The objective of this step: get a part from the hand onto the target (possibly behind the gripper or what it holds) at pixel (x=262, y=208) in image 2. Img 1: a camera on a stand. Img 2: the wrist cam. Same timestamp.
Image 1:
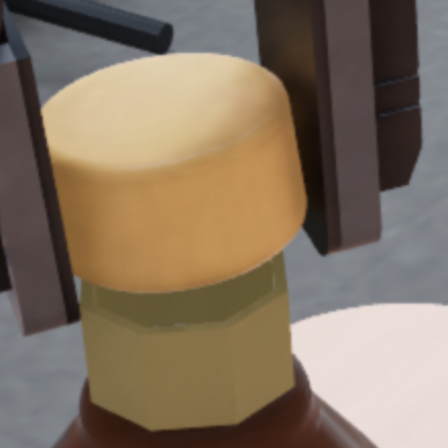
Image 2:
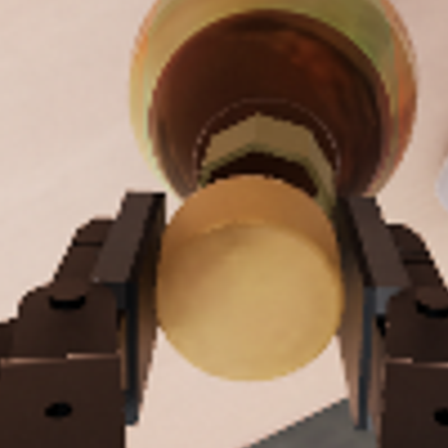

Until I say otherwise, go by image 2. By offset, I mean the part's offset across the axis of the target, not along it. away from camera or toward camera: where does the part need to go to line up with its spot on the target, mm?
toward camera, 7.7 mm
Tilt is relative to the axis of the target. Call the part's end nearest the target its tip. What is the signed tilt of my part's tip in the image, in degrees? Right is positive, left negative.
-4°
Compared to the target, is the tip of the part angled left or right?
Left.
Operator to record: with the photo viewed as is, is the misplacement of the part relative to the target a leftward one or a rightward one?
Leftward
